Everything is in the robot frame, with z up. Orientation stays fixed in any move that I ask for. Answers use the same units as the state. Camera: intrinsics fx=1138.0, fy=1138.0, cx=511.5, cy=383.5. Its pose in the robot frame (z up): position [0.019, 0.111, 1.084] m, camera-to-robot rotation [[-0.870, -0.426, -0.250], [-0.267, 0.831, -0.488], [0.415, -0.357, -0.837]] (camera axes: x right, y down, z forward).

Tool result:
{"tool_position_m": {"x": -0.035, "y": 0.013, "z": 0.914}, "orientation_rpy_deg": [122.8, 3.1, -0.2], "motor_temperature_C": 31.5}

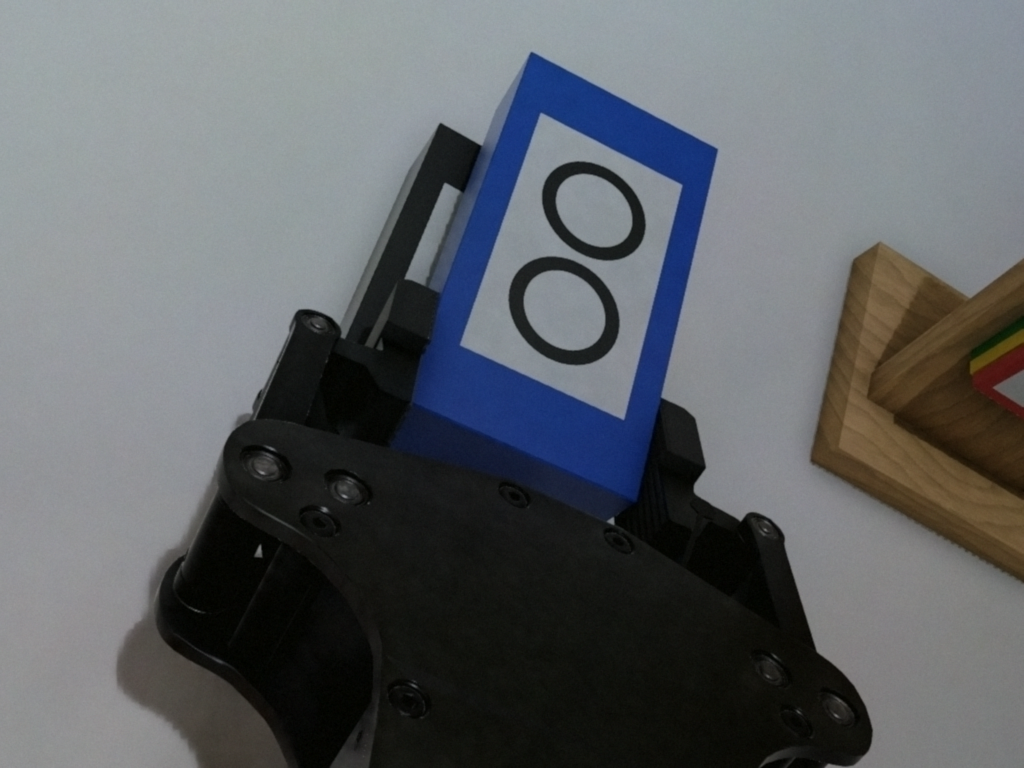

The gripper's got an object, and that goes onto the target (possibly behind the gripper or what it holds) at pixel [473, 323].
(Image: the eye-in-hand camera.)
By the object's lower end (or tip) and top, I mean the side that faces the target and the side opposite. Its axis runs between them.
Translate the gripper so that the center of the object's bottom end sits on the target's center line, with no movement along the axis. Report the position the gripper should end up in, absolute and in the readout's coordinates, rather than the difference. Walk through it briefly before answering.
Now at {"x": -0.035, "y": 0.013, "z": 0.914}
Move by {"x": 0.010, "y": 0.006, "z": 0.000}
x: -0.035 + 0.010 = -0.025
y: 0.013 + 0.006 = 0.019
z: 0.914 + 0.000 = 0.914
Answer: {"x": -0.025, "y": 0.019, "z": 0.914}

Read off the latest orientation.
[122.8, 3.1, -0.2]

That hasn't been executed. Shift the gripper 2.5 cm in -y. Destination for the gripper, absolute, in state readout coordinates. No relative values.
{"x": -0.035, "y": -0.012, "z": 0.914}
